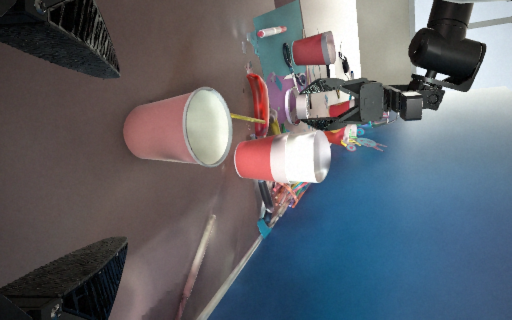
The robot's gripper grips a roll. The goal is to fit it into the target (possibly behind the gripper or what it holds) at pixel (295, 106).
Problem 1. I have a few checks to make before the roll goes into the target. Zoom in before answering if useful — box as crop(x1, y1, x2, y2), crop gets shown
crop(250, 50, 350, 150)
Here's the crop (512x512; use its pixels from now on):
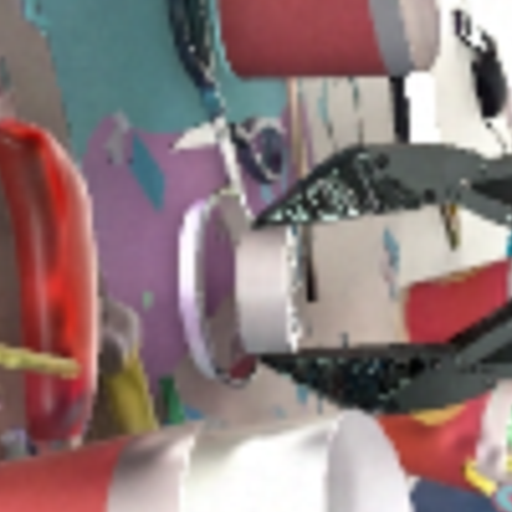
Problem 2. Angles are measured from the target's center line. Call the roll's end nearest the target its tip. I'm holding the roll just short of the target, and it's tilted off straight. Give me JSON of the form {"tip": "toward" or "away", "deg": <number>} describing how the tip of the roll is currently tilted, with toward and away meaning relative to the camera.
{"tip": "toward", "deg": 11}
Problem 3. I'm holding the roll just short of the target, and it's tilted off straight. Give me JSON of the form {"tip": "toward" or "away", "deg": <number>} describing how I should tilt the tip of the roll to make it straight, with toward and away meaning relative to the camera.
{"tip": "away", "deg": 11}
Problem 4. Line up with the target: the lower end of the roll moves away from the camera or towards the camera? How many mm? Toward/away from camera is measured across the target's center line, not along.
Hard to tell from this view: probably between 12.0 mm towards and 16.0 mm away. A closer look or another angle would help.
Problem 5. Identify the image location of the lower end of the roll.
(244, 292)
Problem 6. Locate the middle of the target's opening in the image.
(234, 288)
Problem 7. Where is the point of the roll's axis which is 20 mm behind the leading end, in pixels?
(291, 289)
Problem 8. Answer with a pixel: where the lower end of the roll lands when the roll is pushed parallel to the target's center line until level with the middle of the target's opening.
(232, 293)
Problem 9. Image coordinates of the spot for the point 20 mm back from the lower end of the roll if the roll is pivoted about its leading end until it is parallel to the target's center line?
(289, 288)
